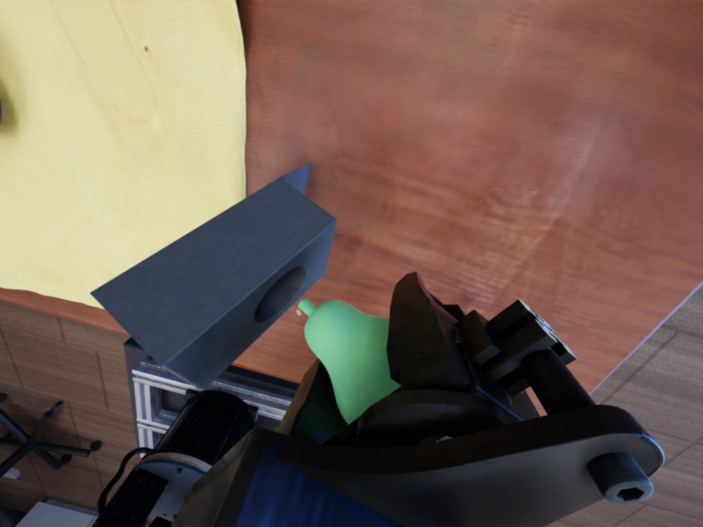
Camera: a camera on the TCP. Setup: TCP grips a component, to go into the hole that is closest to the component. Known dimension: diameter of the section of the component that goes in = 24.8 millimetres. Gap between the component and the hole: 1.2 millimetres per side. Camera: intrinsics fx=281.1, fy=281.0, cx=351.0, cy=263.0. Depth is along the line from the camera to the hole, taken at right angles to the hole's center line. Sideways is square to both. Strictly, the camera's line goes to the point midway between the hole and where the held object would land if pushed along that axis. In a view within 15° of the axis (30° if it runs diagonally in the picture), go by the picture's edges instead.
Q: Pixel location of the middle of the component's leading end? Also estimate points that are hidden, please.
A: (300, 301)

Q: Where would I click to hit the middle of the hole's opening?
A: (281, 294)

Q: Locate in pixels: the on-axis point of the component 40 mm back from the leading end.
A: (386, 373)

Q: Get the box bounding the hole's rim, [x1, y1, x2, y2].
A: [254, 265, 306, 322]

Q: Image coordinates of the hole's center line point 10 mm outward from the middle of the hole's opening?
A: (301, 310)

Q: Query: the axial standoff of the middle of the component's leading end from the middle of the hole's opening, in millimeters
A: 8 mm

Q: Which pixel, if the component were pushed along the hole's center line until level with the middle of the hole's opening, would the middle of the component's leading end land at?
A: (285, 289)

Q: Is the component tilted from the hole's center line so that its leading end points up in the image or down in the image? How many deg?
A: 0 deg

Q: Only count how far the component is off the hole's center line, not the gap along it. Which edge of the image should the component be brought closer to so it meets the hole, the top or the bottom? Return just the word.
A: bottom
